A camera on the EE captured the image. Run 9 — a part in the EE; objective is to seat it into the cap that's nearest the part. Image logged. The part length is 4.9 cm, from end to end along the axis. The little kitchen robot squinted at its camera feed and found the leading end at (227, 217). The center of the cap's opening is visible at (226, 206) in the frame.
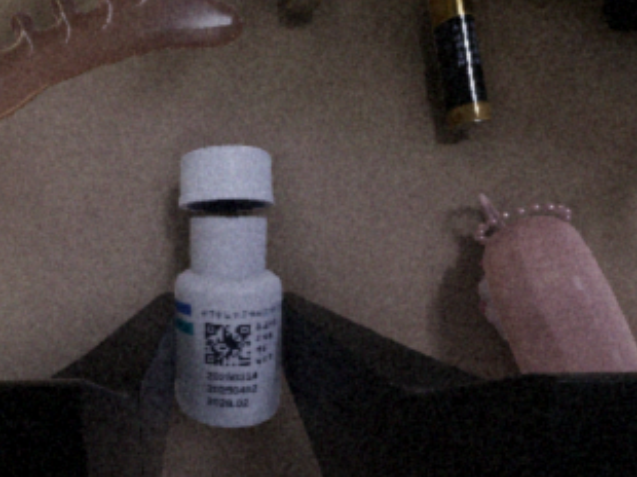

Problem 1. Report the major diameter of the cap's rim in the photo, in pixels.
81
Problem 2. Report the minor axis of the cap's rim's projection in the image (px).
11
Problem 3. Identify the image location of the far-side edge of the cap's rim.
(226, 211)
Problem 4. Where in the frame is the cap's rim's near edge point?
(225, 199)
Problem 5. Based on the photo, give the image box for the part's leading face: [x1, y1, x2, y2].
[190, 216, 266, 218]
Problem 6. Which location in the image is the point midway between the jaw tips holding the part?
(217, 311)
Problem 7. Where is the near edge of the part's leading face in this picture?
(227, 218)
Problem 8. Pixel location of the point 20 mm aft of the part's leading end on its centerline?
(227, 296)
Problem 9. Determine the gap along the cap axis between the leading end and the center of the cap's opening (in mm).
3.6
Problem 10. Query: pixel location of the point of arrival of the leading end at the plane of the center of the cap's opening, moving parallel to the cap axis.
(227, 203)
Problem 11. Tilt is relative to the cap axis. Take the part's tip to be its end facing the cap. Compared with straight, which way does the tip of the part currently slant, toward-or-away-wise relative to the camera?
Toward the camera
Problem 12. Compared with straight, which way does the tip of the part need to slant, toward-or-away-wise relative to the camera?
Away from the camera
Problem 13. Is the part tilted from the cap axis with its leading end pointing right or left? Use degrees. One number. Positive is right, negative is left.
1
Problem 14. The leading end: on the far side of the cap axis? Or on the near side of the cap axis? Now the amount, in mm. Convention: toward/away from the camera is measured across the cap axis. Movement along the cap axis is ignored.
Can't tell exactly from this view: somewhere between 13.0 mm to the near side and 3.0 mm to the far side. A closer look or another angle would help.
